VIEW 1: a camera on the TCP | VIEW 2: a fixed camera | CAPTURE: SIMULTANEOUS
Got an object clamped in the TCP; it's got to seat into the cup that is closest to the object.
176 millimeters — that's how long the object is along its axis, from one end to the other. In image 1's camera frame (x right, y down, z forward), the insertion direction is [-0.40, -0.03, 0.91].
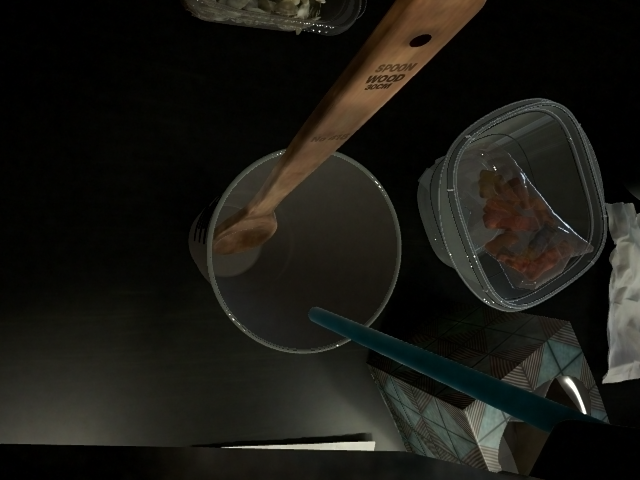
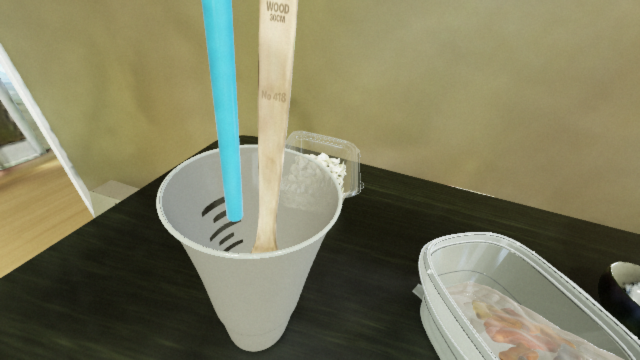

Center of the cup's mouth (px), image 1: (312, 250)
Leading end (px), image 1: (314, 313)
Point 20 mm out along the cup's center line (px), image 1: (330, 253)
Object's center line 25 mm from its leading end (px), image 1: (338, 324)
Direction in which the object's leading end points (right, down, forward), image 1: [-0.41, -0.04, 0.91]
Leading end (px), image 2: (235, 216)
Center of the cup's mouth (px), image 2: (258, 183)
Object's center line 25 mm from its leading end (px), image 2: (231, 173)
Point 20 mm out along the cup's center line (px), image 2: (258, 153)
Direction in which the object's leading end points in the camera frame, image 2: [-0.17, 0.79, 0.58]
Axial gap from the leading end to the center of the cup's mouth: 1.8 mm
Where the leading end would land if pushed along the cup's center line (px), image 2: (235, 219)
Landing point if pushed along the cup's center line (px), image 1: (313, 313)
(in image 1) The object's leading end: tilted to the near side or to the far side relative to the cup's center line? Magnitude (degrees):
0.8 deg to the near side
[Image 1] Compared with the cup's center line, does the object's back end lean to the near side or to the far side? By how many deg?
0.8 deg to the far side
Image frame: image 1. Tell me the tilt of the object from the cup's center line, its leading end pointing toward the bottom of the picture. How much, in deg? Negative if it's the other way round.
-0.7
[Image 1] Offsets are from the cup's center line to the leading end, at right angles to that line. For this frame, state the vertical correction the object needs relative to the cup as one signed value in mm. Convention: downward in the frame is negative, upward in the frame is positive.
+28.3 mm
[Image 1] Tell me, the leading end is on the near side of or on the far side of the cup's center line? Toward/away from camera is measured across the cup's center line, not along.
Far side
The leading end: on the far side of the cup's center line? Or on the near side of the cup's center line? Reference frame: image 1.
Far side
